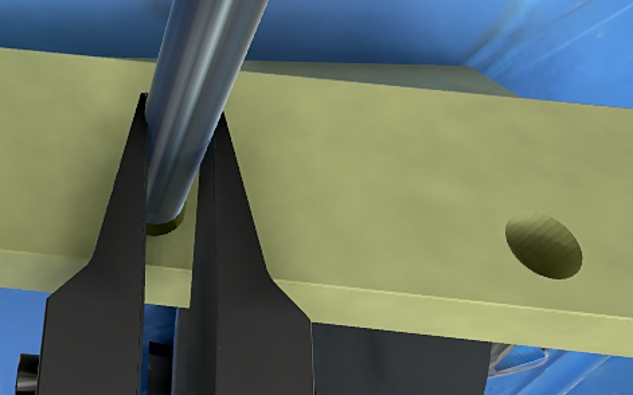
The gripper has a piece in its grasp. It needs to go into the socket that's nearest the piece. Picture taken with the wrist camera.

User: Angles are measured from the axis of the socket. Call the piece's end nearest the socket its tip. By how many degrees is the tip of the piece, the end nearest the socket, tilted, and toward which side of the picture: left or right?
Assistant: 5° to the left
